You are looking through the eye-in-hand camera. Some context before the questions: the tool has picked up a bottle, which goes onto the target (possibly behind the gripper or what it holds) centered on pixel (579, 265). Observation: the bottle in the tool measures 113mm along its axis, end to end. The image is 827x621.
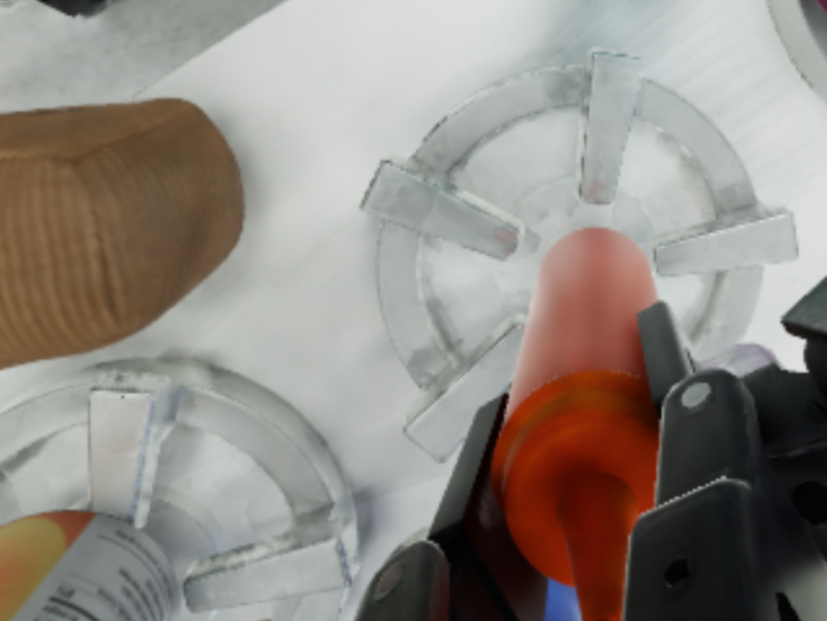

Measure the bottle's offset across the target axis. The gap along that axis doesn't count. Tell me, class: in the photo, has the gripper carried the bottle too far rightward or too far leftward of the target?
It has carried it too far rightward.

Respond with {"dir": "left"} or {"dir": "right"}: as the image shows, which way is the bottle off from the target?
{"dir": "right"}

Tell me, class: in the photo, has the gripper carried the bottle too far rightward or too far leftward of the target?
It has carried it too far rightward.

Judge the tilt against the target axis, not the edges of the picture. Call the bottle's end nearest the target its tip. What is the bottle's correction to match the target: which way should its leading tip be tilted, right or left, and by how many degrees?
Left, 6 degrees

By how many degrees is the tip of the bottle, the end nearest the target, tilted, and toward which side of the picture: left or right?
6° to the right

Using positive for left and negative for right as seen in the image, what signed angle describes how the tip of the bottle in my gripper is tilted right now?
-6°

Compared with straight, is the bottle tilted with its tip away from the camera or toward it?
It's tilted with its tip away from the camera.
